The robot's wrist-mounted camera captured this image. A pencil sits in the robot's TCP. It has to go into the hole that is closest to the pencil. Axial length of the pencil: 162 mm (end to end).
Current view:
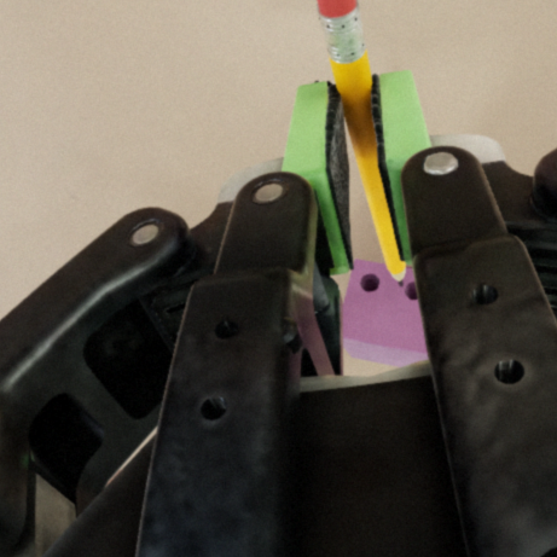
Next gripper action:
Move the pencil 5.2 mm to the right. Then push it straight in.
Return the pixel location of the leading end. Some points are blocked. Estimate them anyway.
(401, 285)
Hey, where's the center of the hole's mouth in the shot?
(414, 290)
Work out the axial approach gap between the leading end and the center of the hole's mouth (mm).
11.2 mm
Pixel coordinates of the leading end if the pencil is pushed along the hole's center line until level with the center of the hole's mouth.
(403, 293)
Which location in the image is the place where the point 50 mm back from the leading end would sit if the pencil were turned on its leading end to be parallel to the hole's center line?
(391, 238)
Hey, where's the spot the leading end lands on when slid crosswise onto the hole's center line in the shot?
(413, 282)
